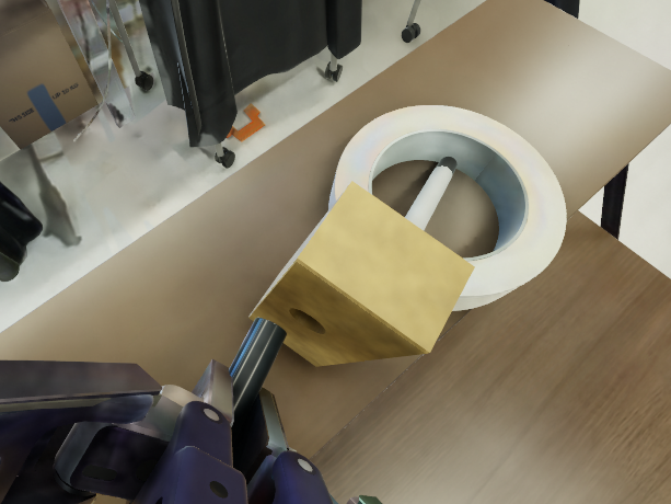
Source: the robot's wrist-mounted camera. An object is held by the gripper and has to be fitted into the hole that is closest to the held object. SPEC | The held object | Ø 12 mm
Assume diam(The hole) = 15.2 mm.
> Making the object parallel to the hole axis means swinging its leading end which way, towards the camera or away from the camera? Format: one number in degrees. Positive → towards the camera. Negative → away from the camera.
2
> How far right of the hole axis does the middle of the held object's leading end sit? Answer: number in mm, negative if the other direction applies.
-9
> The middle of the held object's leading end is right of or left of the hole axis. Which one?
Left
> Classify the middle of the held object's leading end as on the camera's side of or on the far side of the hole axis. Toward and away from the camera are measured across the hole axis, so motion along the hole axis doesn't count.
Camera's side
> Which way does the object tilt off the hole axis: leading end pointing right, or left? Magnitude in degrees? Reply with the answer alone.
Left, 8 degrees
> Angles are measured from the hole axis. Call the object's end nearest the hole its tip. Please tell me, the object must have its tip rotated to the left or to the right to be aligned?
To the right.
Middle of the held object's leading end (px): (271, 326)
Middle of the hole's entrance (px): (307, 321)
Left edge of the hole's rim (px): (289, 309)
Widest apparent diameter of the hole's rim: 44 px
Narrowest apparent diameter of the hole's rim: 12 px
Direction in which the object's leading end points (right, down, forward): [0.45, -0.83, 0.34]
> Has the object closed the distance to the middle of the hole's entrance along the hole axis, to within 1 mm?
No
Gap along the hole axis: 10 mm
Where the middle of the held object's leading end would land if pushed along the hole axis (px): (287, 302)
